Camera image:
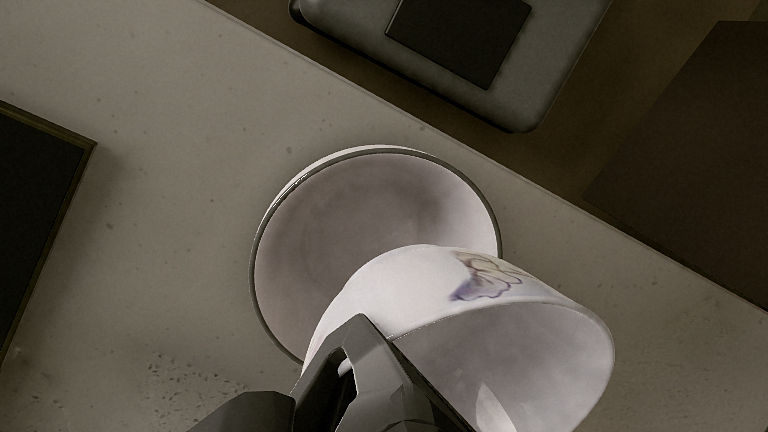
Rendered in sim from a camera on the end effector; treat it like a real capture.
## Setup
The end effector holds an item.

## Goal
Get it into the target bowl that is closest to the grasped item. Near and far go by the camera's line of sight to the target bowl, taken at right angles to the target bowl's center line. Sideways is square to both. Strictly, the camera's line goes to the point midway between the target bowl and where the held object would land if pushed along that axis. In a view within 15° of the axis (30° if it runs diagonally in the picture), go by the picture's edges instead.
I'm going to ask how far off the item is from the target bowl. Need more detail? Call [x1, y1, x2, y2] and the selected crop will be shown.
[230, 2, 660, 432]
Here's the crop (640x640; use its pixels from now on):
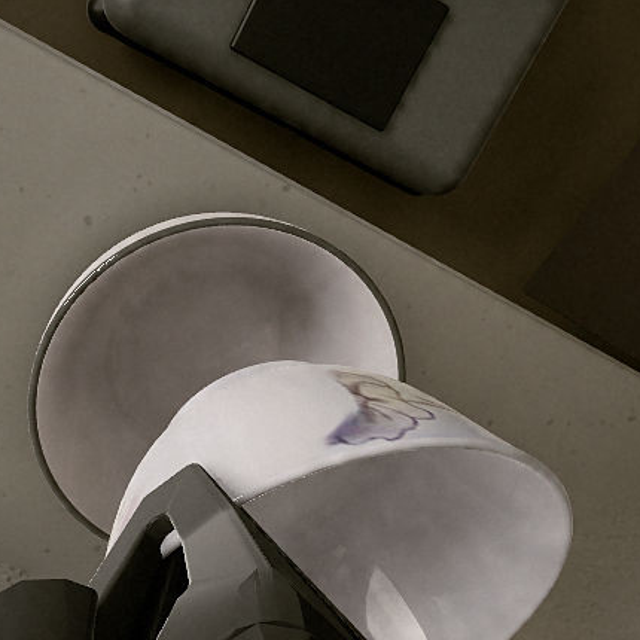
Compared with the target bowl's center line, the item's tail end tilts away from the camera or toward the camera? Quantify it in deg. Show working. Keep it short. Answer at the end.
Leading end at [260, 439]
30 mm back along its center line: [296, 524]
If it were straight, that would be at [288, 498]
The difference has a component of 31.5 px away from the camera
At about 3.35 px/mm, that's 31.5 / 3.35 = 9.4 mm
Its tail end leans asin(9.4 / 30) = 18° that way, so its leading end points toward the camera
So: away, 18°
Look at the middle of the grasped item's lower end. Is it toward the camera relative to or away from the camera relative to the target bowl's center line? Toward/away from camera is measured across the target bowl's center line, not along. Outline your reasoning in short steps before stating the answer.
Leading end at [260, 439], target bowl at [225, 406]
Gap along the axis ≈ 12.5 mm
Pushed straight in, it lands at [250, 419]
Its miss has a component of 21.8 px away from the camera
Scale that way ≈ 3.04 px/mm
Offset = 21.8 / 3.04 = 7.2 mm
So: away
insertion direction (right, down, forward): [-0.19, -0.34, 0.92]
